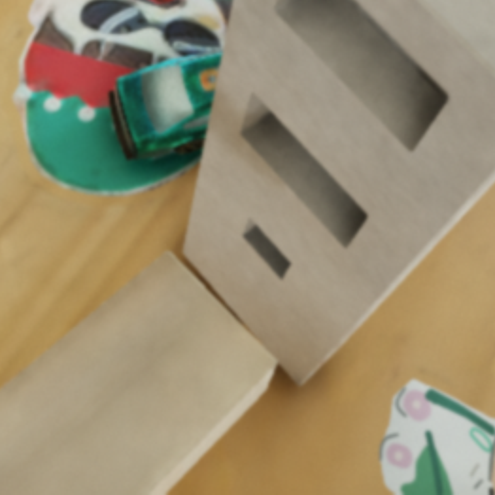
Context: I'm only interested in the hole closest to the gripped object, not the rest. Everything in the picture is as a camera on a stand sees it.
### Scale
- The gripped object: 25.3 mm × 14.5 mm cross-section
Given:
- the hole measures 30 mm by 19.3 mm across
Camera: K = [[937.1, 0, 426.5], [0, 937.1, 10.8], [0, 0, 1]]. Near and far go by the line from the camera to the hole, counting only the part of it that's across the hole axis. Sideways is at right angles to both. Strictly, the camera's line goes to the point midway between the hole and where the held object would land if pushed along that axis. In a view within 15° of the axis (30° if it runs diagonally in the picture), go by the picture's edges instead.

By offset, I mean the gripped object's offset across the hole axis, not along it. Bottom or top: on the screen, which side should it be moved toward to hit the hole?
top
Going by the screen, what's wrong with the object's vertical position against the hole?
It's low
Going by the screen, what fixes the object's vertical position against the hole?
Bring it higher
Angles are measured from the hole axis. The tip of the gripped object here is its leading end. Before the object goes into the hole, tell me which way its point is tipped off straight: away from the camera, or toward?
Away
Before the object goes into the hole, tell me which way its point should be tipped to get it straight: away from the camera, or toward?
Toward
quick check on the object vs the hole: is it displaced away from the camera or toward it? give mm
toward the camera, 2.6 mm
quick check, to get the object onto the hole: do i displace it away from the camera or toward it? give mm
away from the camera, 2.6 mm
